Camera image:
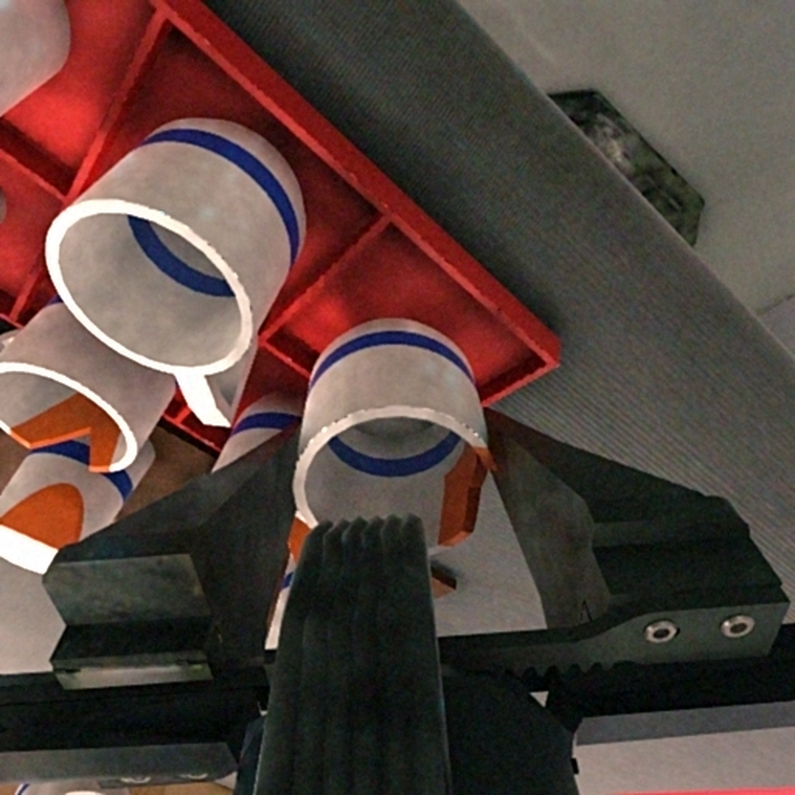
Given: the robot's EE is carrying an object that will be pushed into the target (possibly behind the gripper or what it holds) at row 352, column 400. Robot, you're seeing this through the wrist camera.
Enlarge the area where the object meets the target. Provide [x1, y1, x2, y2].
[180, 150, 630, 600]
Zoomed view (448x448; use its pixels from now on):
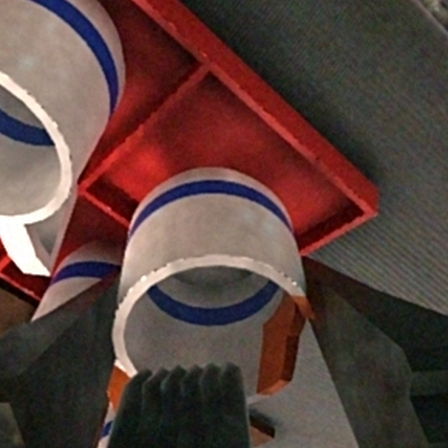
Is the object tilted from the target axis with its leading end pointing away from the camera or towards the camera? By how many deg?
away, 15.3 deg
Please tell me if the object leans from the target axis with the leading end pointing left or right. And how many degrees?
left, 9.3 deg
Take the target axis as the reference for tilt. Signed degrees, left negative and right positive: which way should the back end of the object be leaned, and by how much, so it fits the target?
-9.3°
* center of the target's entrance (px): [219, 201]
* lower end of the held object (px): [210, 228]
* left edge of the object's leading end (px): [141, 215]
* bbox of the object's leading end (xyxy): [141, 165, 279, 284]
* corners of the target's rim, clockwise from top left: [83, 190], [209, 69], [366, 213], [226, 293]
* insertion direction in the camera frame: [0.19, -0.71, 0.68]
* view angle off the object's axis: 31.6 deg
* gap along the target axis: 14 mm
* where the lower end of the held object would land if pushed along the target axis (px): [217, 201]
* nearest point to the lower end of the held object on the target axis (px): [212, 227]
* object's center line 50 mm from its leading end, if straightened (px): [178, 344]
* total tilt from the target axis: 17.9 deg
